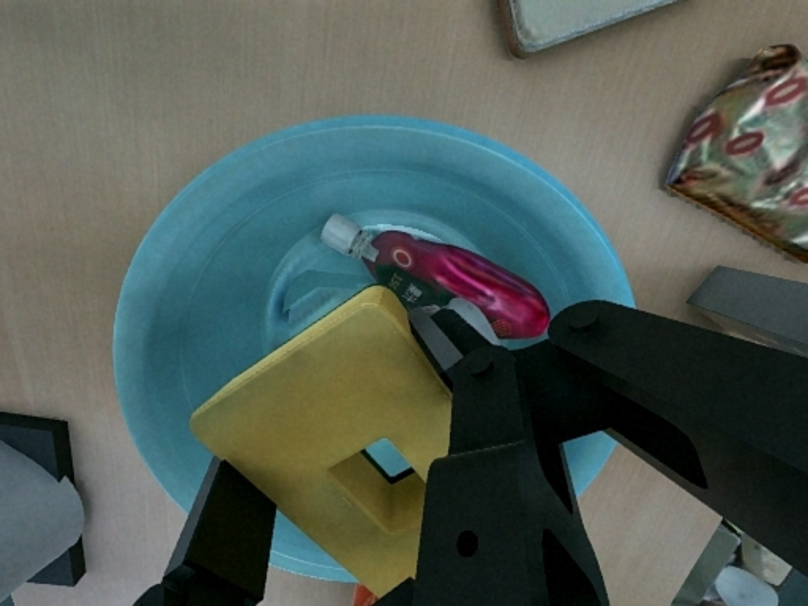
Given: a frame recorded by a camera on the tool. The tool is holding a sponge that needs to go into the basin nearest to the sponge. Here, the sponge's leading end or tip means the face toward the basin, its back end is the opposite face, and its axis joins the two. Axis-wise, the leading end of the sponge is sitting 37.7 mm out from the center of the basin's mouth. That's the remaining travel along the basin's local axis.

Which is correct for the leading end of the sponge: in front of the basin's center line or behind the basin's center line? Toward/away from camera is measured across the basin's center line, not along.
in front
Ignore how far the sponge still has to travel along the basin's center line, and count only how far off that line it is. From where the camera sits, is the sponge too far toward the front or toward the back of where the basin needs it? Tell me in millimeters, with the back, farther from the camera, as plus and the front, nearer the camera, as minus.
-10.8 mm
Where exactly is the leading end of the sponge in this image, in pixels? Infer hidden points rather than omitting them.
(387, 431)
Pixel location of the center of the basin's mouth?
(383, 397)
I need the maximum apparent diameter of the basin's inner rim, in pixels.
442
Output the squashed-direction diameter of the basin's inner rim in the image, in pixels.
387
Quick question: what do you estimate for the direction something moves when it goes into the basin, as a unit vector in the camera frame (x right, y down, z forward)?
[-0.03, -0.31, 0.95]
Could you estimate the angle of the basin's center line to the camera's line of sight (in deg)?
34
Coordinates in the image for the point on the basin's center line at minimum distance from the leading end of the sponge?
(380, 454)
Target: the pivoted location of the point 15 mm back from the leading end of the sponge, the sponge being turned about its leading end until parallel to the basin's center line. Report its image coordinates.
(386, 462)
